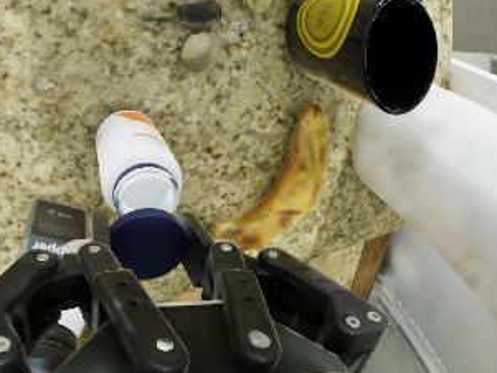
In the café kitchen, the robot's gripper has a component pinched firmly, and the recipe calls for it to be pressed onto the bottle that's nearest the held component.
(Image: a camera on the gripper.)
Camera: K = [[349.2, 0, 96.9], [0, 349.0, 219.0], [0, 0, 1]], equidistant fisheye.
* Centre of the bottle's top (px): [148, 203]
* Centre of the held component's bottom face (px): [145, 242]
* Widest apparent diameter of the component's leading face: 82 px
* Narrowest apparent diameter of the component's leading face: 63 px
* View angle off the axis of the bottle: 33°
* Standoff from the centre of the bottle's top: 35.2 mm
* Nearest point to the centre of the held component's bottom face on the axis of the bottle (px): [160, 241]
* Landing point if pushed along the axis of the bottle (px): [135, 203]
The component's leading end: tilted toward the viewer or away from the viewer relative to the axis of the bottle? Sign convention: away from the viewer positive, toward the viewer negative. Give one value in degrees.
-1
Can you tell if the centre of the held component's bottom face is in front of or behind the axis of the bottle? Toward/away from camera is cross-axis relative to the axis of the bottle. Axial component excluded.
In front
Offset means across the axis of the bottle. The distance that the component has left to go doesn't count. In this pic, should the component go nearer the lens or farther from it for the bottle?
Farther
